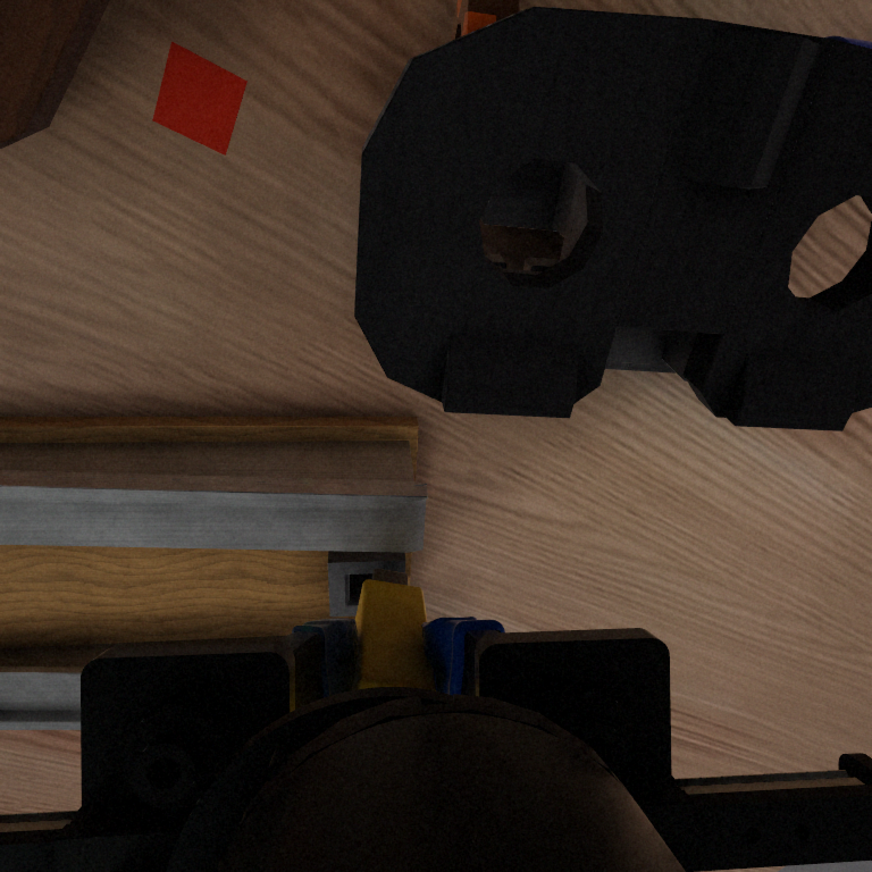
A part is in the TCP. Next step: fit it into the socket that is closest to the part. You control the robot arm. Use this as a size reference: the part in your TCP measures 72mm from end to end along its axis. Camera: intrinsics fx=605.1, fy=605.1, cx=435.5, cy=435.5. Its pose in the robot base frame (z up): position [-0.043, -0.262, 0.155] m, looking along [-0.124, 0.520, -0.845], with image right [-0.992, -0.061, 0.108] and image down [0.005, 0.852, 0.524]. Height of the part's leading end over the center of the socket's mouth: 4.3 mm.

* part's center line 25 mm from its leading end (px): [388, 618]
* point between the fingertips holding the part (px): [390, 650]

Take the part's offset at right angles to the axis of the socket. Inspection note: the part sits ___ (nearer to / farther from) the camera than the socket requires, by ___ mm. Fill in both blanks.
Nearer to, 7.4 mm

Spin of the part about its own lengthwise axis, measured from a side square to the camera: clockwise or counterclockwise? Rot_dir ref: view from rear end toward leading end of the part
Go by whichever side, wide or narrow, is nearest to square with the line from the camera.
clockwise

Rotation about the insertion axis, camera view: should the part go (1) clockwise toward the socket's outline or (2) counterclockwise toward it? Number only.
2

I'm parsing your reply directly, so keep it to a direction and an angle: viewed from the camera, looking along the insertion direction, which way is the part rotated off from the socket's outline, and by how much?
clockwise 10.8°

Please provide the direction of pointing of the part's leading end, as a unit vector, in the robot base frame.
[-0.03, 0.31, -0.95]

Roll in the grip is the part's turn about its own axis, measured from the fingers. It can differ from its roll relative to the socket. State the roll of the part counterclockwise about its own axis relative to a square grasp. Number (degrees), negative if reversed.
-12.2

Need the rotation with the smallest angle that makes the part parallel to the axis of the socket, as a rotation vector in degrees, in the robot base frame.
[-18, -2, 0]
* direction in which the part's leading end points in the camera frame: [-0.09, -0.23, 0.97]
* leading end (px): [387, 582]

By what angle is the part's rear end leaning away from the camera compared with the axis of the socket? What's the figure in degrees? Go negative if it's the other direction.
-18.2

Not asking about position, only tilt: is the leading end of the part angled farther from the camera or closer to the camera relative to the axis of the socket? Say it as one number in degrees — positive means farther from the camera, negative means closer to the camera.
18.2
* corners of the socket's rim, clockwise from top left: [346, 575], [387, 574], [387, 603], [346, 604]

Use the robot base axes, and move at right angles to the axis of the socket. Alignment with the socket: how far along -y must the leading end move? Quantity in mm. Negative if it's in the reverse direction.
-7.6

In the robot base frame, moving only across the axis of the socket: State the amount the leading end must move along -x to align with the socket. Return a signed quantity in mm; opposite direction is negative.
-7.2
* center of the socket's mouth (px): [367, 589]

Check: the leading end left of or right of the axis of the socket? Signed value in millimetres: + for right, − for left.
7.5
